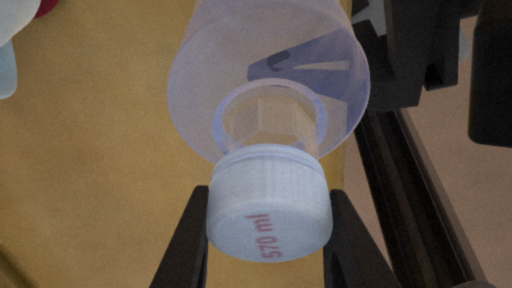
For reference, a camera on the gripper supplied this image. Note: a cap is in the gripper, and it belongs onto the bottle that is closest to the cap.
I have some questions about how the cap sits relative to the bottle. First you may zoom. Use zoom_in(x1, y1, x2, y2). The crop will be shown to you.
zoom_in(180, 70, 360, 250)
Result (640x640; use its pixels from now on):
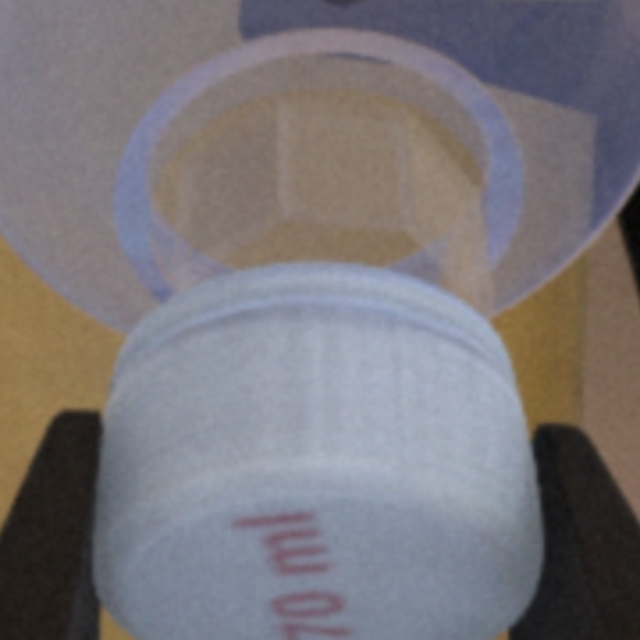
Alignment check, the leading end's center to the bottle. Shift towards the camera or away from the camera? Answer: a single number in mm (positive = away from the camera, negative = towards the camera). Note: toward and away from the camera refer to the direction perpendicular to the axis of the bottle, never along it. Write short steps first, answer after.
Leading end at [312, 387], bottle at [325, 336]
Gap along the axis ≈ 3.6 mm
Pushed straight on, it lands at [311, 355]
Its miss has a component of 18.8 px away from the camera
Scale that way ≈ 8.79 px/mm
Offset = 18.8 / 8.79 = 2.1 mm
=> -2.1
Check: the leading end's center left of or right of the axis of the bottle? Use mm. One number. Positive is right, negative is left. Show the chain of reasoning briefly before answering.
Leading end at [312, 387], bottle at [325, 336]
Gap along the axis ≈ 3.6 mm
Pushed straight on, it lands at [311, 355]
Its miss has a component of 14.5 px left
Scale that way ≈ 12.24 px/mm
Offset = 14.5 / 12.24 = 1.2 mm
=> -1.2
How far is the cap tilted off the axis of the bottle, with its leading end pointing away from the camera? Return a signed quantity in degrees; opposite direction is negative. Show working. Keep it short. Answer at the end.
If it were straight, the cap would be seen about 46° from end-on
It's seen about 54° from end-on
Its rear end leans 54 - 46 = 8° away from the camera, so its leading end points towards the camera
=> -8
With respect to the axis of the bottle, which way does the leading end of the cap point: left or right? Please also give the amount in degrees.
0°
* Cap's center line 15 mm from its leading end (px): [315, 553]
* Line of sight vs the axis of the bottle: 44°
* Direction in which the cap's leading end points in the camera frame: [0.00, -0.76, 0.65]
